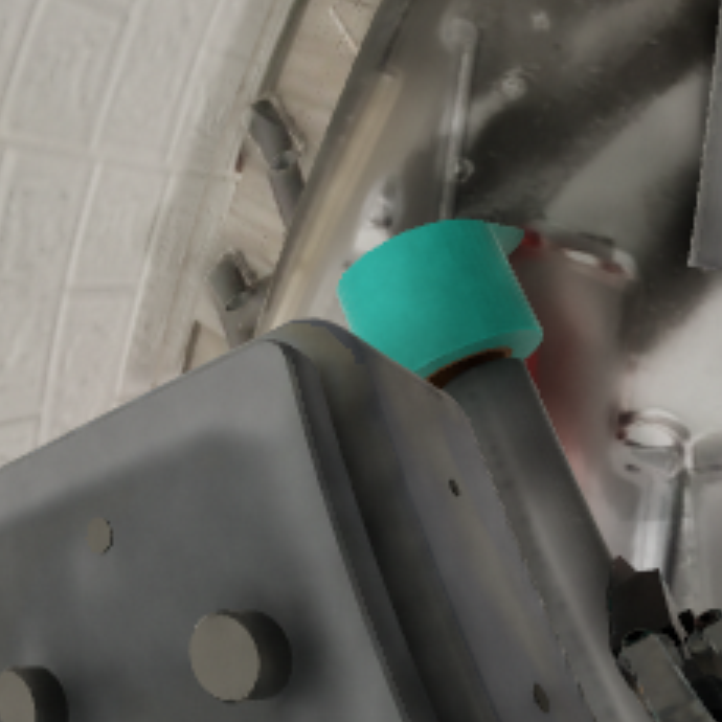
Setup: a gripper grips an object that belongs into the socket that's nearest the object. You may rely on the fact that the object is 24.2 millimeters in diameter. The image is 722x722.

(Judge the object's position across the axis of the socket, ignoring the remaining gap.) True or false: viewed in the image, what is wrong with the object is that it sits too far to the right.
True

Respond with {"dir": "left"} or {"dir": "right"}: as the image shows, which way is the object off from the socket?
{"dir": "right"}

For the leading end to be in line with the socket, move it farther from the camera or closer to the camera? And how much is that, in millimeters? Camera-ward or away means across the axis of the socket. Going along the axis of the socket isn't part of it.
Hard to tell from this view: somewhere between 10 mm closer and 5 mm farther. A closer look or another angle would help.

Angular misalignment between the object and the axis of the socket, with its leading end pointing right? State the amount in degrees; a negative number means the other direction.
+3

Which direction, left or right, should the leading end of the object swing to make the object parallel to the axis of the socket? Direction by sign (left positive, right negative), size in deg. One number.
+3

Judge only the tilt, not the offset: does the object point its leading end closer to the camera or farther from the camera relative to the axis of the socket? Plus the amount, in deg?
farther, 6°
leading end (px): [483, 379]
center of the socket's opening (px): [463, 372]
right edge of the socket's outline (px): [505, 353]
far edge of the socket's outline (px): [468, 382]
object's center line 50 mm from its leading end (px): [556, 550]
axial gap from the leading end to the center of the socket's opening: 4 mm
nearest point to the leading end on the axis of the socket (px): [469, 386]
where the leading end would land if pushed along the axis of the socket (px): [477, 366]
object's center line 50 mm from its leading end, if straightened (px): [566, 546]
